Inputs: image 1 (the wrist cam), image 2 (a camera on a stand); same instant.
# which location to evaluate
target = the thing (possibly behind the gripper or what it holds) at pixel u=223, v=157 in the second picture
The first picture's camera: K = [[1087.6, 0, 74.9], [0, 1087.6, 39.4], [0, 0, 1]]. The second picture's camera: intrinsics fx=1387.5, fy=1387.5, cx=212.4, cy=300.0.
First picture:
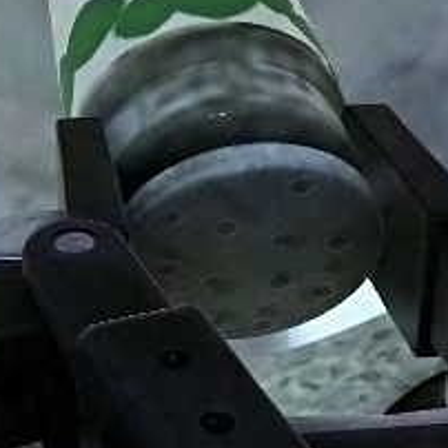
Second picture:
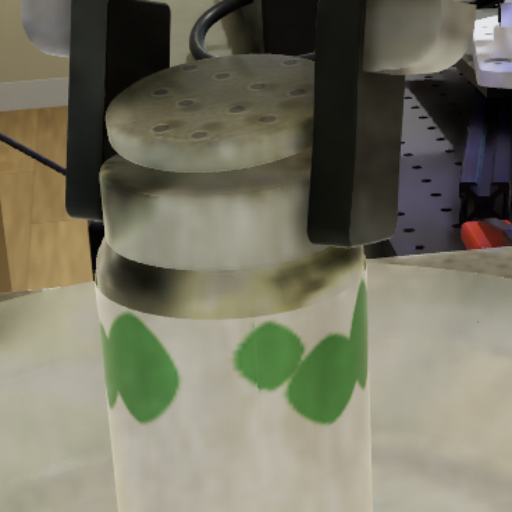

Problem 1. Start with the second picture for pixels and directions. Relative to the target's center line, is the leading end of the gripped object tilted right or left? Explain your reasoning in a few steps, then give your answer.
Leading end at (226, 123)
10 mm back along its center line: (219, 65)
If it were straight, that would be at (223, 63)
The difference has a component of 4.3 px left
At about 6.24 px/mm, that's 4.3 / 6.24 = 0.7 mm
Its rear end leans asin(0.7 / 10) = 4° that way, so its leading end points right
=> right
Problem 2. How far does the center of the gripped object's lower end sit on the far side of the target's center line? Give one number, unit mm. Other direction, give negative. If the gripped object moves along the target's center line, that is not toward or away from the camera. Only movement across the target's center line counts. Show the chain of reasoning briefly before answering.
The second picture: leading end at (226, 123), target at (223, 157)
The first picture: leading end at (241, 234), target at (233, 220)
Let g be the gap along the axis, d the offset away from the second picture's camera, and s the offset to the right in the second picture
s ≈ 0.9 mm
In the second picture it looks 5.4 mm out along the axis: 0.96 g + 0.28 d = 5.4
In the first picture it looks 2.1 mm out along the axis: 0.69 g - 0.71 d - 0.15 s = 2.1
Solving: g = 5.1 mm, d = 1.8 mm
=> +1.8
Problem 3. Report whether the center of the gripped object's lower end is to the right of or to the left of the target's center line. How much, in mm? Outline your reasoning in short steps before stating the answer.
Leading end at (226, 123), target at (223, 157)
Gap along the axis ≈ 5.1 mm
Pushed straight on, it lands at (228, 153)
Its miss has a component of 5.7 px right
Scale that way ≈ 6.09 px/mm
Offset = 5.7 / 6.09 = 0.9 mm
=> right, 0.9 mm
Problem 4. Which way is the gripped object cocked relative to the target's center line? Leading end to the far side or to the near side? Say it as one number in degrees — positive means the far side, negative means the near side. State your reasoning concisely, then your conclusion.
Leading end at (226, 123)
10 mm back along its center line: (219, 65)
If it were straight, that would be at (223, 63)
The difference has a component of 1.7 px to the near side
At about 1.39 px/mm, that's 1.7 / 1.39 = 1.2 mm
Its rear end leans asin(1.2 / 10) = 7° that way, so its leading end points to the far side
=> +7
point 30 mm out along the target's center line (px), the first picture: (283, 383)
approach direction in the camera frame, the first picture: [-0.09, -0.54, 0.84]
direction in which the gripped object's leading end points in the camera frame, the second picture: [0.13, 0.86, 0.49]
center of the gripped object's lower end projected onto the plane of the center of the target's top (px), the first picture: (234, 210)
